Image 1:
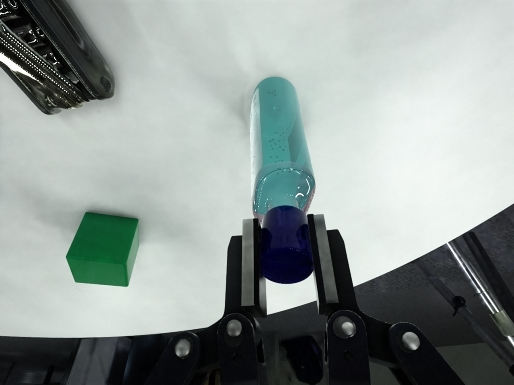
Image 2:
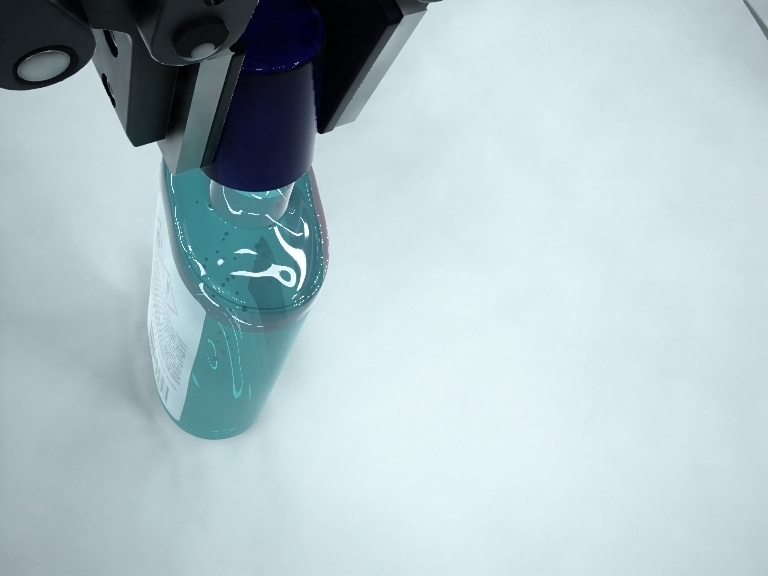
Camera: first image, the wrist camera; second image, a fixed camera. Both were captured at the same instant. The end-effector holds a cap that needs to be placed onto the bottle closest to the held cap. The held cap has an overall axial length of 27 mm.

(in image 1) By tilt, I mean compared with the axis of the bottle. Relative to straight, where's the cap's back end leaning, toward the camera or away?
It's leaning toward the camera.
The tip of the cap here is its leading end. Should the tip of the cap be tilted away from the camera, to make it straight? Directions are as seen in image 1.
No
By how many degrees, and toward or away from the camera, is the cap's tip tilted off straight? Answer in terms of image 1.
12 degrees, away from the camera.
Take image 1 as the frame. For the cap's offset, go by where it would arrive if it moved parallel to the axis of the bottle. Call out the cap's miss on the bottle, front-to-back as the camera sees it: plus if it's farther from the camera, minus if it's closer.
-2.3 mm
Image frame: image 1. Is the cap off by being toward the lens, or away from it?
Toward the lens, 2.3 mm.
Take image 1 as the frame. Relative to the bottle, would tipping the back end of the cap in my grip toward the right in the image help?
Yes
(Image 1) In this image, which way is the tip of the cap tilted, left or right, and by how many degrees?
Right, 3 degrees
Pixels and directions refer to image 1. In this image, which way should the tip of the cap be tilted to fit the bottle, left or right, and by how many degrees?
Left, 3 degrees
